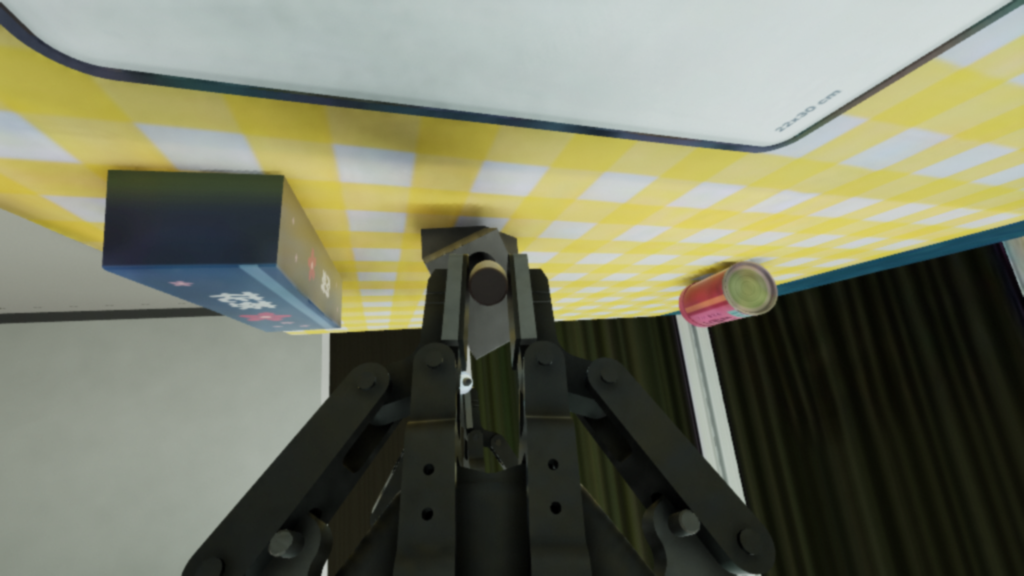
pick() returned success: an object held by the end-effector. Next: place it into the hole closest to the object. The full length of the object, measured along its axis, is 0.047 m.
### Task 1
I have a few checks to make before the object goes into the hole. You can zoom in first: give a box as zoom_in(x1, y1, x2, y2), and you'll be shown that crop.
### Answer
zoom_in(420, 210, 540, 330)
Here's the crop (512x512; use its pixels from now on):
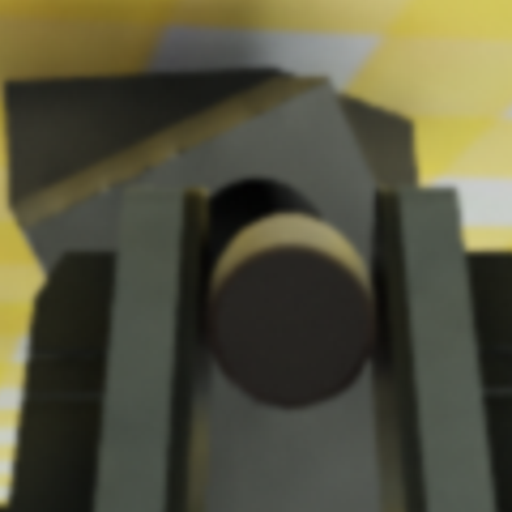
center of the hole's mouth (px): x=258, y=249
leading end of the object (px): x=289, y=285
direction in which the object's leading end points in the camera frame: [-0.06, -0.09, 0.99]
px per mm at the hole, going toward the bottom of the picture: 8.5
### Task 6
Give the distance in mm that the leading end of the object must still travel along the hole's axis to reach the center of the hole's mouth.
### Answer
Hard to tell when looking along the axis: probably 0 to 20 mm. A side view would settle it.
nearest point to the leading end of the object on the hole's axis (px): x=288, y=265
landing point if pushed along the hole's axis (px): x=258, y=268
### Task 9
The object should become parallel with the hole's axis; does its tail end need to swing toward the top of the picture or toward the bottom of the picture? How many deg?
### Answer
down, 3.5 deg
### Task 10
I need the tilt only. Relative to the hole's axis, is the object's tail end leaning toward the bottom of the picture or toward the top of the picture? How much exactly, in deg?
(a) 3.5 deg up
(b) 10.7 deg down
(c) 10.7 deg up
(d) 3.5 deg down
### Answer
a
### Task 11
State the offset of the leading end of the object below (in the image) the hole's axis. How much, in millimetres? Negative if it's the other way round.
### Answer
+2.2
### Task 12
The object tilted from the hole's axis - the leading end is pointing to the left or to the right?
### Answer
right
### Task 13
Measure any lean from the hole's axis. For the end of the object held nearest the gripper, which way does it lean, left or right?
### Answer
left
